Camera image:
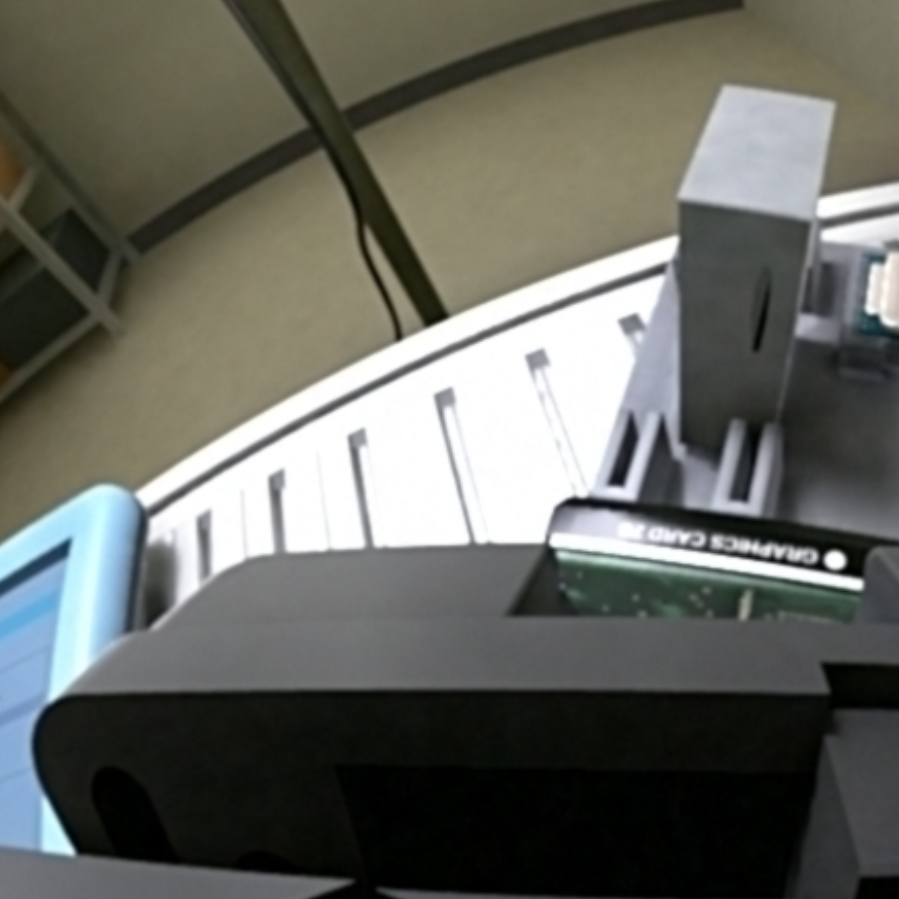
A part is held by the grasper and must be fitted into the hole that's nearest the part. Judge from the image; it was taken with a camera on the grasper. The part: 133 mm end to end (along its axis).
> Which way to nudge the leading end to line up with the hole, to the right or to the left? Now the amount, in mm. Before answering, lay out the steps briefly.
Leading end at x=744, y=614, hole at x=759, y=311
Gap along the axis ≈ 81.9 mm
Pushed straight in, it lands at x=800, y=339
Its miss has a component of 45.6 px to the right
Scale that way ≈ 3.91 px/mm
Offset = 45.6 / 3.91 = 11.7 mm
Answer: left, 11.7 mm

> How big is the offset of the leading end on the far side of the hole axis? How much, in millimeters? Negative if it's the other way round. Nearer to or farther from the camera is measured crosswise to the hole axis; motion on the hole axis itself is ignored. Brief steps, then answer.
Leading end at x=744, y=614, hole at x=759, y=311
Gap along the axis ≈ 81.9 mm
Pushed straight in, it lands at x=800, y=339
Its miss has a component of 18.1 px further from the camera
Scale that way ≈ 2.63 px/mm
Offset = 18.1 / 2.63 = 6.9 mm
Answer: 6.9
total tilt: 0 degrees
